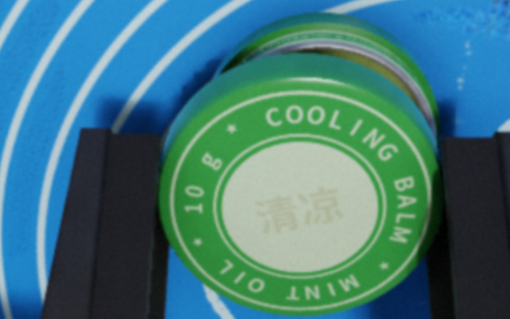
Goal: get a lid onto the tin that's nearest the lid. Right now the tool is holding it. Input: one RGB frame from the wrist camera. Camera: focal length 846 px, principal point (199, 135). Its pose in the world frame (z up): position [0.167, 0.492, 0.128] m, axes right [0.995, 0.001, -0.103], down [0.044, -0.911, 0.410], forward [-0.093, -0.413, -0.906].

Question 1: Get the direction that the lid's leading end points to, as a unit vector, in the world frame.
[-0.02, 0.07, -1.00]

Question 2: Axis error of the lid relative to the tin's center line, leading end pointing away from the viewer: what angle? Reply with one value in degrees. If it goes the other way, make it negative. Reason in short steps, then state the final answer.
If it were straight, the lid would be seen about 27° from end-on
It's seen about 31° from end-on
Its back end leans 31 - 27 = 4° away from the viewer, so its leading end points toward the viewer
So: -4

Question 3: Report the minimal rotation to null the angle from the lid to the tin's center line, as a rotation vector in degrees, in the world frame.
[-4, -1, 0]

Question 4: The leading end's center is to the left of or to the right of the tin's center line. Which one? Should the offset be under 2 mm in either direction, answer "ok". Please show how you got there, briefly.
Leading end at (297, 180), tin at (319, 151)
Gap along the axis ≈ 10.9 mm
Pushed straight on, it lands at (297, 152)
Its miss has a component of 21.6 px to the left
Scale that way ≈ 5.62 px/mm
Offset = 21.6 / 5.62 = 3.8 mm
So: Left

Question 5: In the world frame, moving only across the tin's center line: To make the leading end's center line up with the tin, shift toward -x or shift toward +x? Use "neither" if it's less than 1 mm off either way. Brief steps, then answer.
Move to the right ≈ 3.8 mm, along [1.00, 0.08, 0.00]
Move away from the viewer ≈ -0.1 mm, along [0.08, -1.00, 0.00]
x: 3.8 × 1.0 + -0.1 × 0.08 = 3.8 mm
So: +x

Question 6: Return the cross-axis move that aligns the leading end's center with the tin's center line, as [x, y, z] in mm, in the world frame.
[3.8, 0.4, 0.0]

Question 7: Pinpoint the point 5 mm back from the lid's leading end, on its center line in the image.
(298, 196)

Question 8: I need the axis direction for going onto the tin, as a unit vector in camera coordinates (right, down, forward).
[0.10, -0.41, 0.91]

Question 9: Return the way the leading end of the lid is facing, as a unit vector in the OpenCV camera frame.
[0.08, -0.47, 0.88]

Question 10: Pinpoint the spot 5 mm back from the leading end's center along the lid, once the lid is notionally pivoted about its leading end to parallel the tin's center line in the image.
(297, 194)

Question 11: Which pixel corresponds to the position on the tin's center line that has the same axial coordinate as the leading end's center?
(320, 179)
